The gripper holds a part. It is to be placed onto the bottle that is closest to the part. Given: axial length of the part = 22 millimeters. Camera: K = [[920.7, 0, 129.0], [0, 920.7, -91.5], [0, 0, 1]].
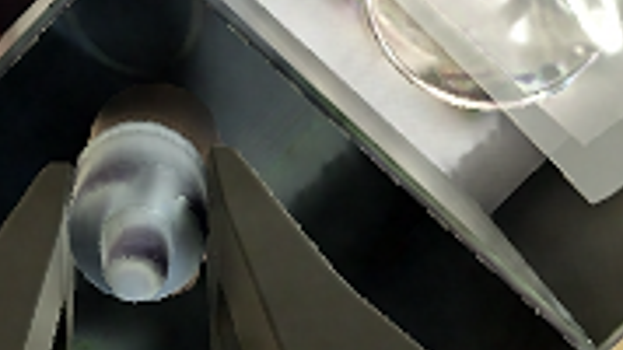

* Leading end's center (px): (142, 187)
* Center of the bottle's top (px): (155, 251)
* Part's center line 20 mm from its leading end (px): (137, 266)
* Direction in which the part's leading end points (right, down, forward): [0.04, -0.09, 1.00]
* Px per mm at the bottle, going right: 8.1
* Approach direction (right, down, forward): [0.04, -0.09, 0.99]

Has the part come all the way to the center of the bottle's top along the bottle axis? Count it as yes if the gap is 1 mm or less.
No
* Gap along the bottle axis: 3 mm
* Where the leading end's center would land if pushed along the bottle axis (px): (142, 179)

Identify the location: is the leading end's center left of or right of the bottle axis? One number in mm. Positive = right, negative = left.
-2

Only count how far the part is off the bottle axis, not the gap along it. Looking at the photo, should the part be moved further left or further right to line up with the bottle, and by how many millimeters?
Further right, 2 mm

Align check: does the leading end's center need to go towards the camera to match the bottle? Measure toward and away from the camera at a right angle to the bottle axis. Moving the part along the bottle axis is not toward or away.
No
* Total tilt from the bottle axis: 0°
